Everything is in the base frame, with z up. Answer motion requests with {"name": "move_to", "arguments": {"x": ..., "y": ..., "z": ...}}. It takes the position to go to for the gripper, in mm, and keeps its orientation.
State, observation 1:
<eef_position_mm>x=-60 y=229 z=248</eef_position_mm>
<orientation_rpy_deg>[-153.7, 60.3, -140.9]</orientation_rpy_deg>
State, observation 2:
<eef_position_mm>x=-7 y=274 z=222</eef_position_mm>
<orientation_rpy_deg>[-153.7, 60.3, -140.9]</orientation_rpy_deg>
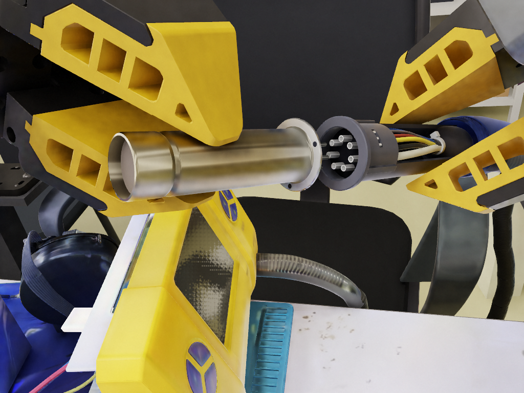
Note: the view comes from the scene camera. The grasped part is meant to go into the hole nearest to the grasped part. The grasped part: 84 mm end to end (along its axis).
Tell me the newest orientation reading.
[-153.7, 60.3, -140.9]

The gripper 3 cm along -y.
{"name": "move_to", "arguments": {"x": -7, "y": 244, "z": 222}}

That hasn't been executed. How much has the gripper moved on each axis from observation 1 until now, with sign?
x=53 y=45 z=-26
